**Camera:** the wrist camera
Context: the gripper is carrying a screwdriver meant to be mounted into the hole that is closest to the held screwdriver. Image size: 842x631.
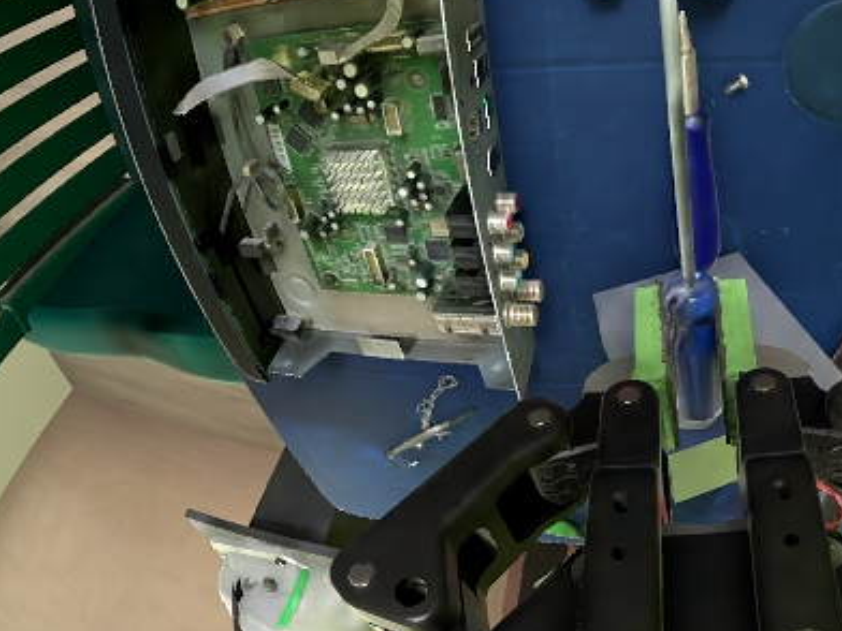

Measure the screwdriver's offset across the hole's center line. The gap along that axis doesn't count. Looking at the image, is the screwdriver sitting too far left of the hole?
No

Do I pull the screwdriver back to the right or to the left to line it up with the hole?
left

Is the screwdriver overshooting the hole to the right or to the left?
right

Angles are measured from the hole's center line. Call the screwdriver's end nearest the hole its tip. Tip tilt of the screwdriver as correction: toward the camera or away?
As correction, the tip should be tilted 8.1° toward the camera.
